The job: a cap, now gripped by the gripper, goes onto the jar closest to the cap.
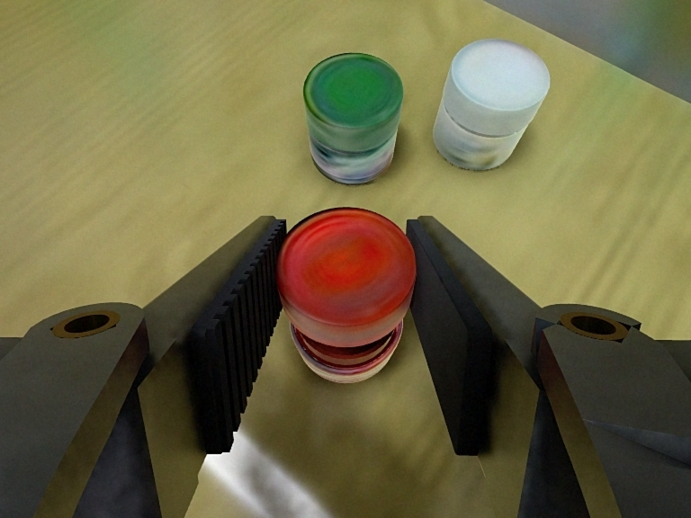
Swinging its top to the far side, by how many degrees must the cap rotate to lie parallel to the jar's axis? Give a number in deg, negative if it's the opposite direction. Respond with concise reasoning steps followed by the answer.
Bottom at (345, 285)
10 mm back along its center line: (345, 264)
If it were straight, that would be at (345, 270)
The difference has a component of 6.9 px to the far side
At about 3.94 px/mm, that's 6.9 / 3.94 = 1.8 mm
Its top leans asin(1.8 / 10) = 10° that way, so its bottom points to the near side
So: -10
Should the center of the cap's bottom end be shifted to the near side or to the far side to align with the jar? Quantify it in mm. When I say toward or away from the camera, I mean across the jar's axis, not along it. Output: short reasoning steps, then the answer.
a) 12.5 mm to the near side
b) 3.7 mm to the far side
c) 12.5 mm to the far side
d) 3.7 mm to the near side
Bottom at (345, 285), jar at (346, 305)
Gap along the axis ≈ 5.5 mm
Pushed straight on, it lands at (345, 292)
Its miss has a component of 13.4 px to the far side
Scale that way ≈ 3.59 px/mm
Offset = 13.4 / 3.59 = 3.7 mm
So: d
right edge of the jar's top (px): (399, 305)
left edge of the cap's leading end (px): (280, 285)
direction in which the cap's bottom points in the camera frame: [0.01, 0.55, 0.83]
